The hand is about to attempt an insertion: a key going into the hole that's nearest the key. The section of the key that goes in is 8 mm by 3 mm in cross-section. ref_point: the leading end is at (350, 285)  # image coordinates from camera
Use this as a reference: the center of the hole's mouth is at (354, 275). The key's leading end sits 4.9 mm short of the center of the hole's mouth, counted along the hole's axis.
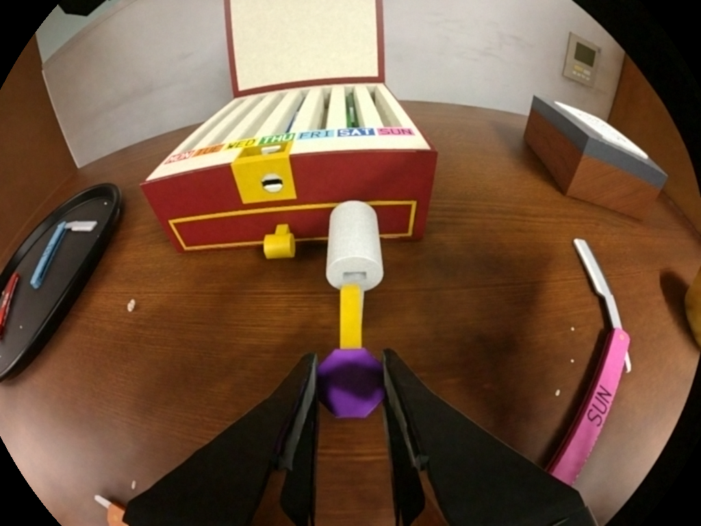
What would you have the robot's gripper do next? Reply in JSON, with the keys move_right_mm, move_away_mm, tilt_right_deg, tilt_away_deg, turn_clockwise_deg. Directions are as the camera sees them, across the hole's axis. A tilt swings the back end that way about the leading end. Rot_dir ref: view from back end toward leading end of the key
{"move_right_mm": 1.9, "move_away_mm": 0.0, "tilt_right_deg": 0, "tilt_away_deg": -13, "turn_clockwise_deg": 6}
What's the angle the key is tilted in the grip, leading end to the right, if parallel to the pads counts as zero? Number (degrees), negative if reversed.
+1
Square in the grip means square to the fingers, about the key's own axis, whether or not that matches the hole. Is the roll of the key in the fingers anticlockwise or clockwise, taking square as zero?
anticlockwise
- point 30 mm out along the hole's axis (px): (356, 339)
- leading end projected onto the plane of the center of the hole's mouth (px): (350, 275)
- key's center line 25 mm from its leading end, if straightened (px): (350, 338)
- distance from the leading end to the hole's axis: 1.9 mm
